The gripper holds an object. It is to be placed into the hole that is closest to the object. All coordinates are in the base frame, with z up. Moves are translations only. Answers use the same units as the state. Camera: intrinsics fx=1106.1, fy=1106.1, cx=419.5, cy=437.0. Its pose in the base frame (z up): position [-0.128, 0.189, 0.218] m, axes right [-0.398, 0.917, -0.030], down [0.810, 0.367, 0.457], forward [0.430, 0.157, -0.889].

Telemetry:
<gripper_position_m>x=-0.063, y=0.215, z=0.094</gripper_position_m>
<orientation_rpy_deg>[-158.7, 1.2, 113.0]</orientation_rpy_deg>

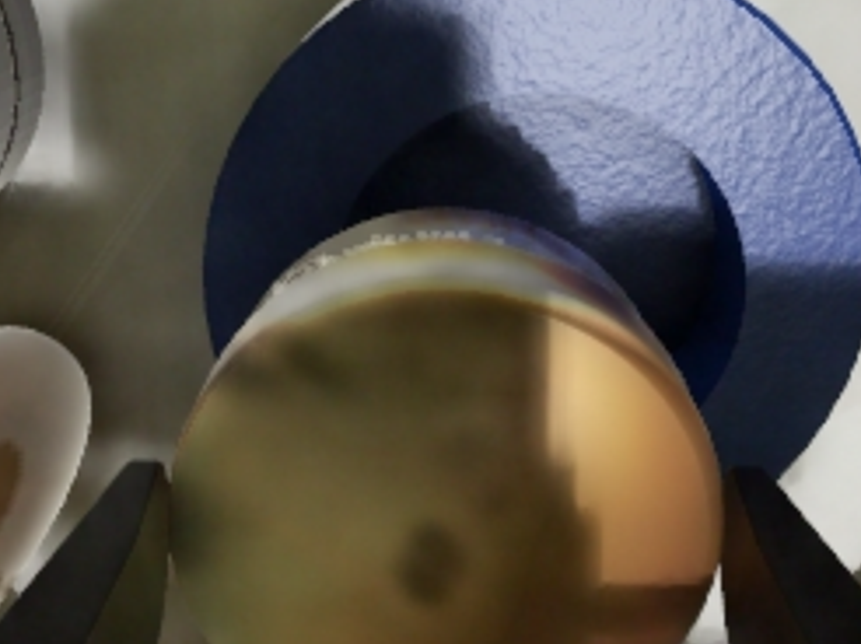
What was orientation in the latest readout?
[-158.7, 1.2, 113.0]

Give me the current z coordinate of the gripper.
0.094 m
